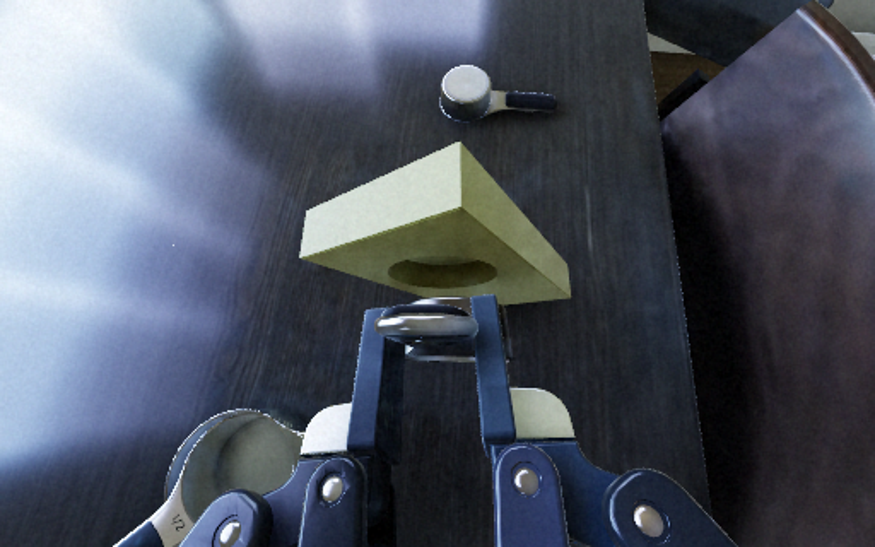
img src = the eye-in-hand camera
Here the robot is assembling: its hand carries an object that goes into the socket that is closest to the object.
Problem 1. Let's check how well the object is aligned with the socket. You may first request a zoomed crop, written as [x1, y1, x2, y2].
[330, 160, 580, 410]
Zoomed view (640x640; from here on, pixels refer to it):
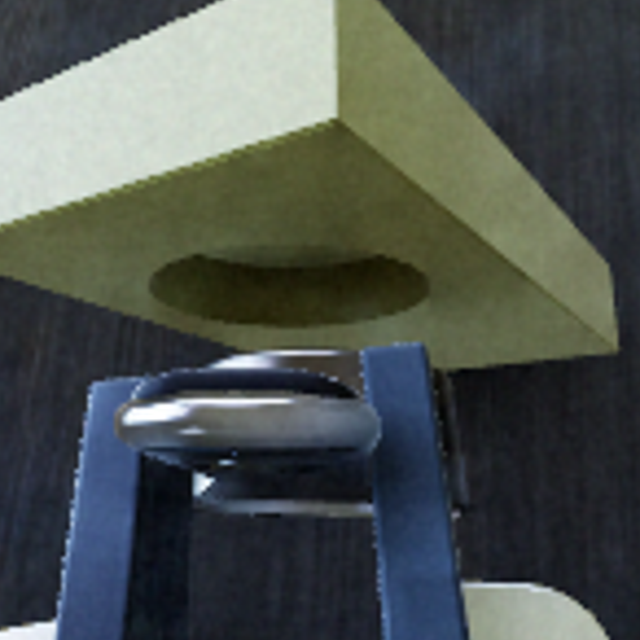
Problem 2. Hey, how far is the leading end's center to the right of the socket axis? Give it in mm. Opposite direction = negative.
6
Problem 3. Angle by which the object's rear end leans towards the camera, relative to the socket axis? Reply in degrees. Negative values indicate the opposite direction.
1
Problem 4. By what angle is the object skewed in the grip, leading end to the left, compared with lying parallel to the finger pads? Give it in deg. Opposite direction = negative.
-6
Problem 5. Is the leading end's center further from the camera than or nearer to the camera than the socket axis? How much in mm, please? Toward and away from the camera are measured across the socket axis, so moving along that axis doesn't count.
Unclear from this view: probably between 15 mm nearer and 0 mm. A closer look or another angle would help.
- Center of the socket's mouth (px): (289, 292)
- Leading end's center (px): (314, 377)
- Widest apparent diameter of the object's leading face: 268 px
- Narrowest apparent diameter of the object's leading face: 56 px
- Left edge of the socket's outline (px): (150, 292)
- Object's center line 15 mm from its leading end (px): (314, 447)
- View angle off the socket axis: 73°
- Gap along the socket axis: 20 mm
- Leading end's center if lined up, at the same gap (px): (288, 380)
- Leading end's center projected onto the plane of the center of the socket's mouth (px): (314, 288)
